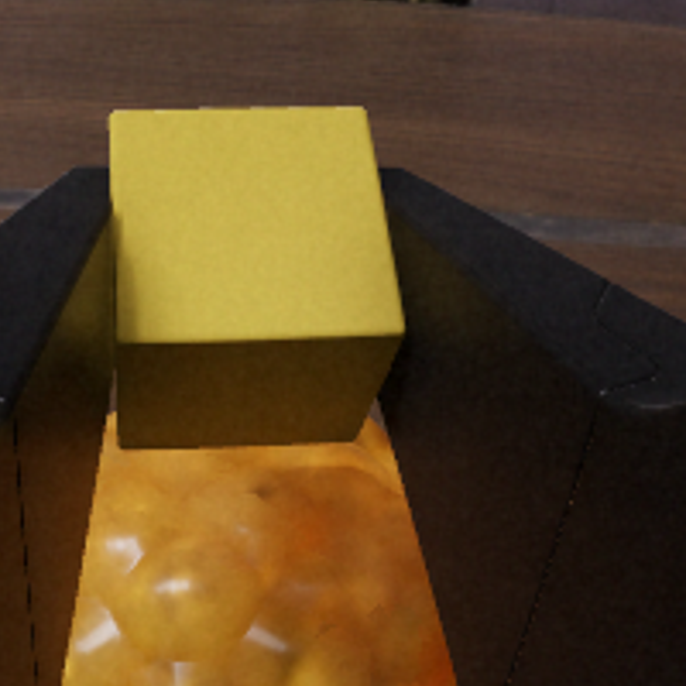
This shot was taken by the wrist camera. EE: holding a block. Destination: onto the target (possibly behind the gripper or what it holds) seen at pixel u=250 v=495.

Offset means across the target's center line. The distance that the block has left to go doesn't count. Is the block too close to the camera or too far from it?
Too close
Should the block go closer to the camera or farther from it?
Farther
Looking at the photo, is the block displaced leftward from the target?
Yes
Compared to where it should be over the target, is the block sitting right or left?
left
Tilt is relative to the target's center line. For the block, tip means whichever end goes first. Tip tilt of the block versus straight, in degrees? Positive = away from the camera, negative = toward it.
+27°
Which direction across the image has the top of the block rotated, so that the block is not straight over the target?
Right
